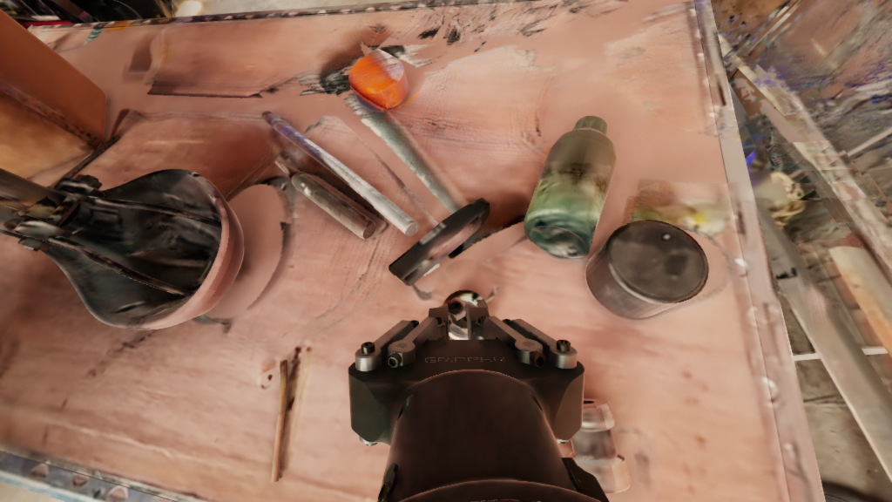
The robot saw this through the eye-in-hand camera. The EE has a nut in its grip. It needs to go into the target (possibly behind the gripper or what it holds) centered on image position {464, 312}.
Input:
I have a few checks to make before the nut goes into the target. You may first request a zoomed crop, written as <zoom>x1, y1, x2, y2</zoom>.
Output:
<zoom>420, 260, 520, 360</zoom>
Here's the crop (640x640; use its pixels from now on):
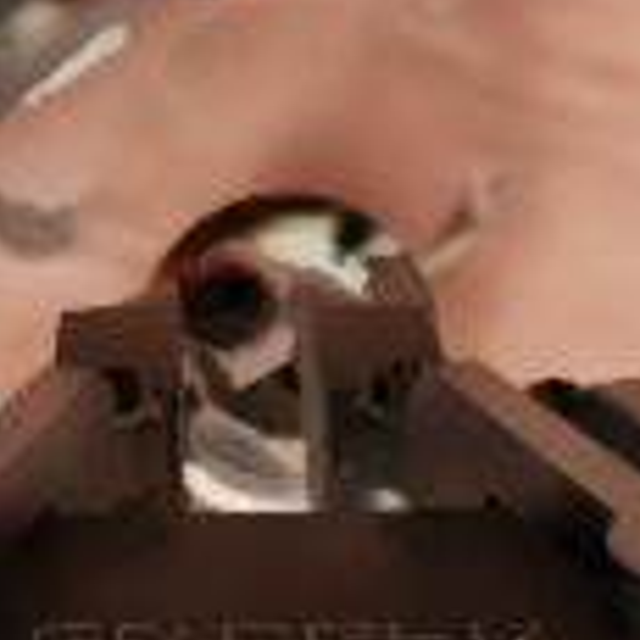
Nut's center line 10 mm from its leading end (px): [233, 294]
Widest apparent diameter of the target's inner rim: 204 px
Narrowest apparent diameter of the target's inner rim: 201 px
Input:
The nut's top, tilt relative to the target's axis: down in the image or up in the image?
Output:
Up
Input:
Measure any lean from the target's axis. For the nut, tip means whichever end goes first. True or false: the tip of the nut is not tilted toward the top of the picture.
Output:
True
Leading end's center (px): [232, 334]
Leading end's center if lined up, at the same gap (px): [284, 329]
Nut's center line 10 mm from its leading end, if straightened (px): [225, 315]
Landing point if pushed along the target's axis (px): [234, 340]
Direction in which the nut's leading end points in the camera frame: [0.01, 0.63, 0.77]
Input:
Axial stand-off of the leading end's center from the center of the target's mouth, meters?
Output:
Unclear from nearly end-on: roughly 0.0000 to 0.0120 m. A look from the side would settle it.
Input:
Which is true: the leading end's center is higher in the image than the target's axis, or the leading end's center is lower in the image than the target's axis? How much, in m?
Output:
Lower, 0.0005 m
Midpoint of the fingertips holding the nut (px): [231, 290]
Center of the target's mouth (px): [286, 335]
